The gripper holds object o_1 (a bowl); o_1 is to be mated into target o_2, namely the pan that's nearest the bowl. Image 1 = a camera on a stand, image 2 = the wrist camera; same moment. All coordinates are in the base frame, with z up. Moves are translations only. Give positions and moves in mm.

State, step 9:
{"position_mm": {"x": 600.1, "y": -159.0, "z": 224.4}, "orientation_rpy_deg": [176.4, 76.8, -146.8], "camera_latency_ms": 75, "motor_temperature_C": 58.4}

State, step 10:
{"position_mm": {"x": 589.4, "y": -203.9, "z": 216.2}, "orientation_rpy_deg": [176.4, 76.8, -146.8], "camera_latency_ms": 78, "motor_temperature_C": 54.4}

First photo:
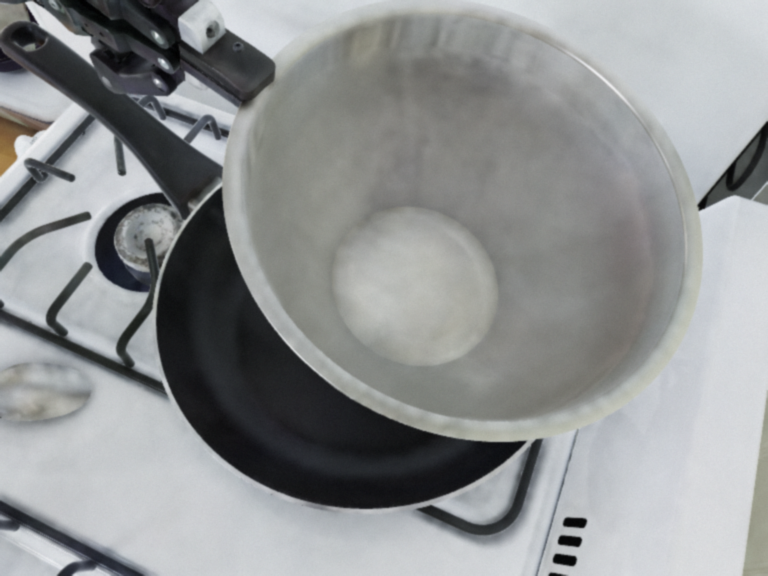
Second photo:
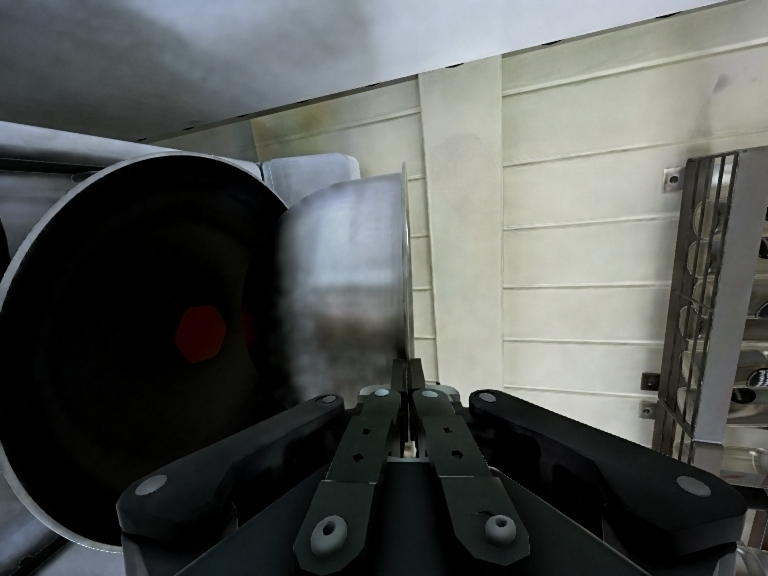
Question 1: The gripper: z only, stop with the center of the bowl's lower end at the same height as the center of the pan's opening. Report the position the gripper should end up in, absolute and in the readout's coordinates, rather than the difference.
{"x": 589.4, "y": -203.9, "z": 203.3}

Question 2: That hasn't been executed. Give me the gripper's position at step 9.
{"x": 600.1, "y": -159.0, "z": 224.4}
